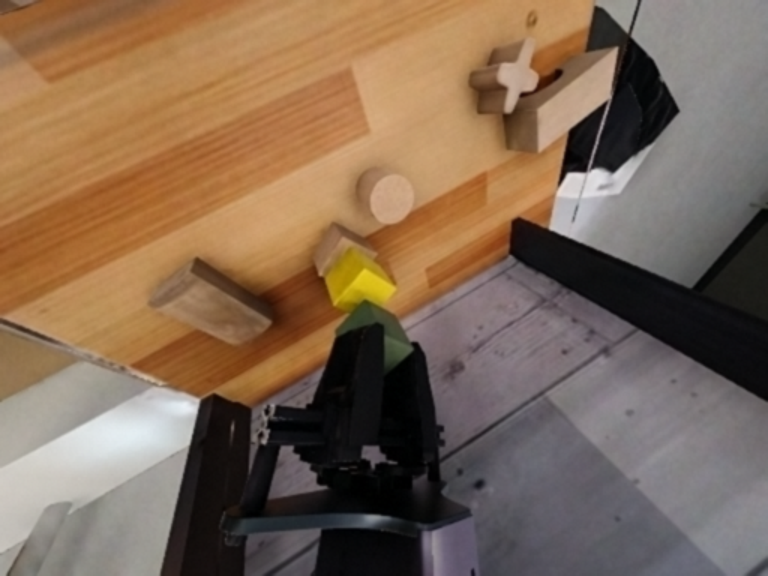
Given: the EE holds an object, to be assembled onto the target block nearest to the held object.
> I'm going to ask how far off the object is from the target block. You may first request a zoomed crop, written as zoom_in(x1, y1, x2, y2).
zoom_in(290, 230, 440, 380)
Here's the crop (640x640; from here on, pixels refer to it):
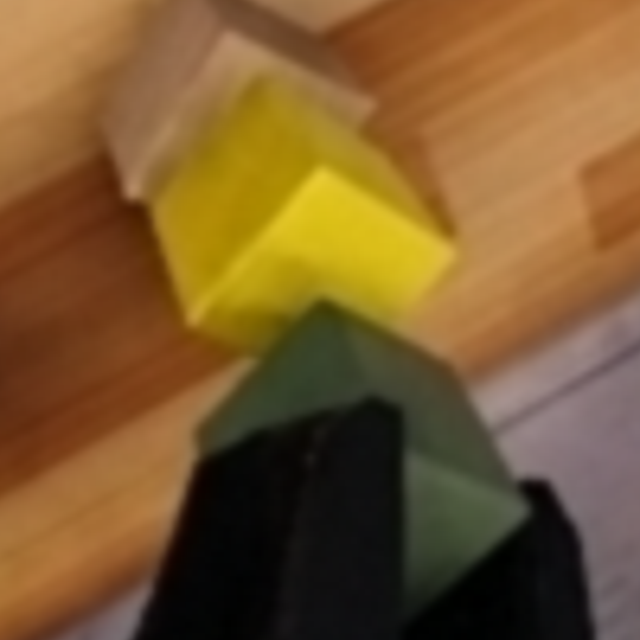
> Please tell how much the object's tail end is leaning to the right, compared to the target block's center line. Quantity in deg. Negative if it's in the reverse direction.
-5
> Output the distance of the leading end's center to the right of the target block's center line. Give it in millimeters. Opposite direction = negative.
-7.4
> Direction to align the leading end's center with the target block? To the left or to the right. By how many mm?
7.4 mm right
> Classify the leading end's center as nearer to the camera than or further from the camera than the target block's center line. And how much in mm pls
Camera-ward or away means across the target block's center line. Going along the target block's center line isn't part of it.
13.9 mm further
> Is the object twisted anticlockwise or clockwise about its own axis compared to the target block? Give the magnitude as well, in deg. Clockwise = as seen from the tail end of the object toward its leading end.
1° clockwise
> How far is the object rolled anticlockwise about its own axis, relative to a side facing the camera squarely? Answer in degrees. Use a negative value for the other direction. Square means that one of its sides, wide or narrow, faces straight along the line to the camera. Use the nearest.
34
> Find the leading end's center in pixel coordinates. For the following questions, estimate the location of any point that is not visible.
[326, 397]
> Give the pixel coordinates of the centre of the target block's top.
[331, 291]
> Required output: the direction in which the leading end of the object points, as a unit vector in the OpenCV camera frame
[-0.31, -0.58, 0.76]
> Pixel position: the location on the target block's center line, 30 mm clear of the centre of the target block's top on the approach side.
[420, 447]
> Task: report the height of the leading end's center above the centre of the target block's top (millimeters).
3.7
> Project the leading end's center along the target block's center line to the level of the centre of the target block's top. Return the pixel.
[317, 380]
